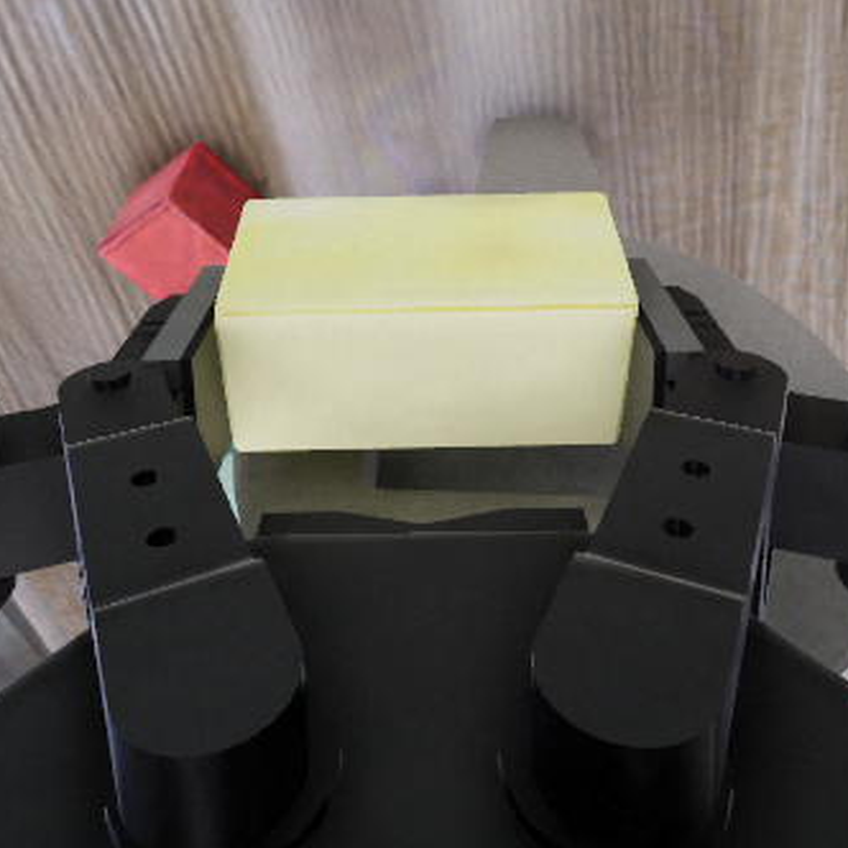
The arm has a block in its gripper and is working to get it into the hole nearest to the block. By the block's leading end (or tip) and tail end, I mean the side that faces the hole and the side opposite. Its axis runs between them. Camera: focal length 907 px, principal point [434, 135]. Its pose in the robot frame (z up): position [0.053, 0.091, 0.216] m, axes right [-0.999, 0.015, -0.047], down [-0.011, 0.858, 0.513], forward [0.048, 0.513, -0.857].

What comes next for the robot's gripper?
Turn the block 4° clockwise, as seen from its tail end. Shift the block 22 mm right and 2 mm away from the camera. Then push it straight in.
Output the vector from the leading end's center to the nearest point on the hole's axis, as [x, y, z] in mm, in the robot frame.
[-22.3, -0.1, -1.7]
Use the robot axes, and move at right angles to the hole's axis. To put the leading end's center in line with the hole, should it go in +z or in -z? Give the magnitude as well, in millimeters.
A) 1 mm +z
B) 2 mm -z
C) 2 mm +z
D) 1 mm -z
B
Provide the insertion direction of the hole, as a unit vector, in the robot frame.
[-0.01, 1.00, 0.00]
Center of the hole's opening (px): [555, 412]
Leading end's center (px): [425, 384]
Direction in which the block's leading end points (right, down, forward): [0.02, 0.87, 0.50]
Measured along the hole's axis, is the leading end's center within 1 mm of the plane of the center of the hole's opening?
No
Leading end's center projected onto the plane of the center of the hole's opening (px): [426, 417]
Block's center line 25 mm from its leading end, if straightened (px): [421, 268]
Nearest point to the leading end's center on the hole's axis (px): [557, 379]
